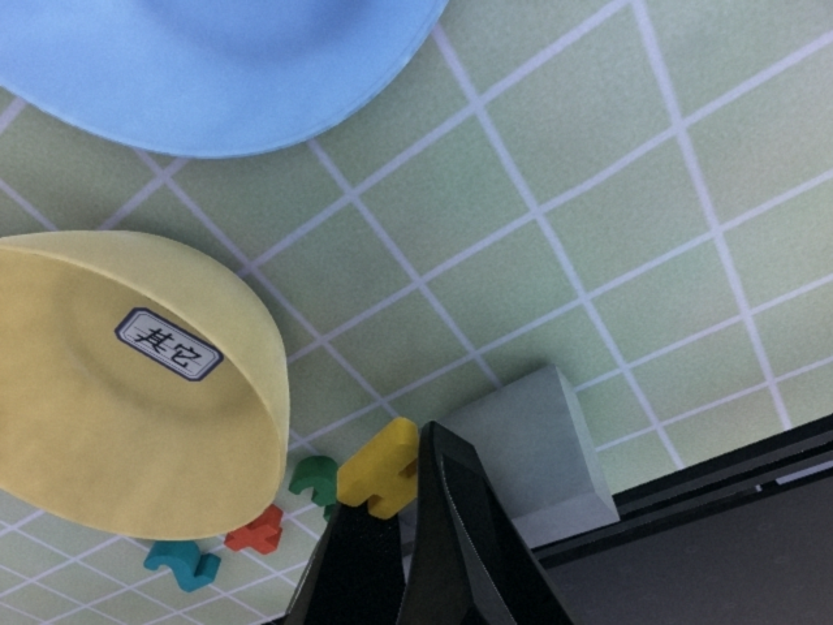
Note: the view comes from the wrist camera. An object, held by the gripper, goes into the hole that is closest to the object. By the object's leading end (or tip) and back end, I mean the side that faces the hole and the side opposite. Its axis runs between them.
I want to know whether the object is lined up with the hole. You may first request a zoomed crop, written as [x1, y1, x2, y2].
[310, 415, 520, 625]
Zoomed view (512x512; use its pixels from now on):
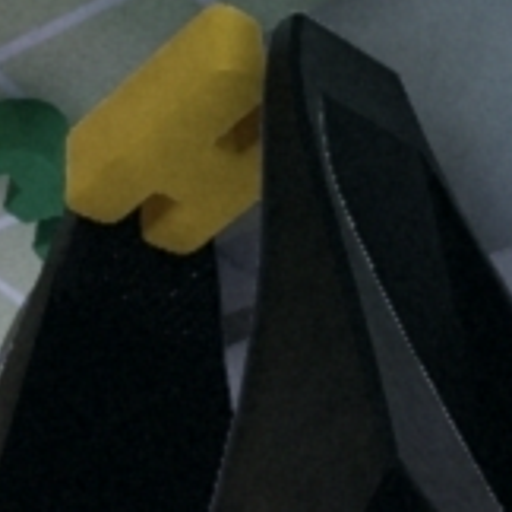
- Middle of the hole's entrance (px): (299, 247)
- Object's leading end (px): (261, 161)
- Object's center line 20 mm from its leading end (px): (150, 110)
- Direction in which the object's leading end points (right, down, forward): [0.73, 0.51, 0.45]
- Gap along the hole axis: 16.1 mm
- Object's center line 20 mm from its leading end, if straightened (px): (168, 82)
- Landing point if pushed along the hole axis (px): (328, 218)
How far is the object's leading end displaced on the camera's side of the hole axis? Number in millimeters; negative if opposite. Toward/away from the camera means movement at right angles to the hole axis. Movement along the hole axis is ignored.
1.7
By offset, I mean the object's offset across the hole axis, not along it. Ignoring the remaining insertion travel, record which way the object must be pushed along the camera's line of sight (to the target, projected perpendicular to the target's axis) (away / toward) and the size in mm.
Away, 1.7 mm
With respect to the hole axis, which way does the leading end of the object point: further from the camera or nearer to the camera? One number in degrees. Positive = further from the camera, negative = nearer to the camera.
0
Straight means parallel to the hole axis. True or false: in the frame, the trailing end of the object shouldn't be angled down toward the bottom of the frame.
True
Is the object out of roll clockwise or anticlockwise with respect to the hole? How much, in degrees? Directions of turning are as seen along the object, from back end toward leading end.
Anticlockwise, 8°
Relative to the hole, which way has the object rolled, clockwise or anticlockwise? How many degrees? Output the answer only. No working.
Anticlockwise, 8°
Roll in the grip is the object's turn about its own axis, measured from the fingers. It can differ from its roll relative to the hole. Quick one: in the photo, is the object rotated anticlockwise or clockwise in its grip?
It's rotated anticlockwise in its grip.
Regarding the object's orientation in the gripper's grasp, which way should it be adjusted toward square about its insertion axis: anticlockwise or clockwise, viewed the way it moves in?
Clockwise
